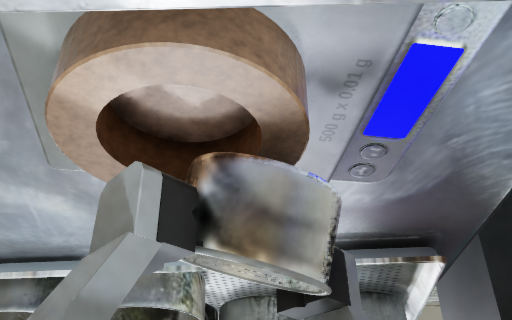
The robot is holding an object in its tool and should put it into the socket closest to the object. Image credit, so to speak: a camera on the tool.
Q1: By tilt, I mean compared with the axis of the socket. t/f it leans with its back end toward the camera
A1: false
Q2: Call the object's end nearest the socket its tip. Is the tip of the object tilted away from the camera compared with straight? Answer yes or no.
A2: no
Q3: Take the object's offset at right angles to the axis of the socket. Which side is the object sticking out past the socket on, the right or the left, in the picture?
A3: right
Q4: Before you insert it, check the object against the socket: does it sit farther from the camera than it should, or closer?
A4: Farther
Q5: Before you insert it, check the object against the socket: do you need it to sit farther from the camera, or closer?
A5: Closer
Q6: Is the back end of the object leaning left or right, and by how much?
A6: Left, 13.2°
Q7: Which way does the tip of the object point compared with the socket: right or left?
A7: Right
